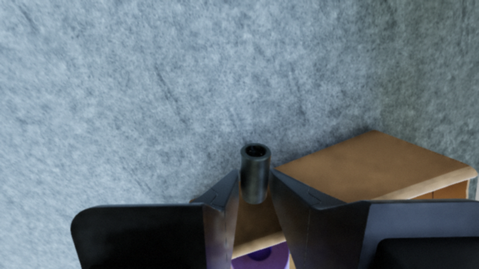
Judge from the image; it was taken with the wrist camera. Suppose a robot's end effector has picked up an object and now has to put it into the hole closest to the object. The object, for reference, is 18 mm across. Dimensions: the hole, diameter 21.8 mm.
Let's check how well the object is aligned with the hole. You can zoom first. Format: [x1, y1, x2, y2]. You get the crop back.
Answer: [150, 49, 370, 269]
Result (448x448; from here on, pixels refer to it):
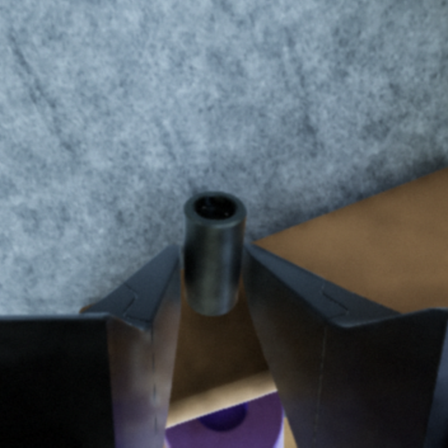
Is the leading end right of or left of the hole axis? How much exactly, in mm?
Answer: Right, 0.5 mm
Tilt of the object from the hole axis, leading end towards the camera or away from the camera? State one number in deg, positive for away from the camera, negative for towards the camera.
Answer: 9
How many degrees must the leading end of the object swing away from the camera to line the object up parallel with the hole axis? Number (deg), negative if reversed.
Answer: -9
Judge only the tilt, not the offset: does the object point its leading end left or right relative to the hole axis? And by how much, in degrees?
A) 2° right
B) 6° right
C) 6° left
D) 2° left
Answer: C
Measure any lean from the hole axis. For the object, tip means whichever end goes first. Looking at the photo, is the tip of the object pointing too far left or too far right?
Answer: It's pointing too far left.
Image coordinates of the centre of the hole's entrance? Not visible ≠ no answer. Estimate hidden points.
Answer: (219, 401)
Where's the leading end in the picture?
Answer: (210, 294)
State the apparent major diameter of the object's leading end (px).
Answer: 54 px
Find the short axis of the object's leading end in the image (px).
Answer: 43 px
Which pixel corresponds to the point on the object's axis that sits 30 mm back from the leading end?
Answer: (214, 223)
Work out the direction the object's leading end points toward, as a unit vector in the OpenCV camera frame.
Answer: [0.01, 0.88, 0.48]
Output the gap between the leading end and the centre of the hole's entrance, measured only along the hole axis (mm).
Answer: 52.9 mm
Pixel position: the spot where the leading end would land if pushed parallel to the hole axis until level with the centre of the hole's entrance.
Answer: (221, 401)
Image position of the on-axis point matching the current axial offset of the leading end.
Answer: (209, 293)
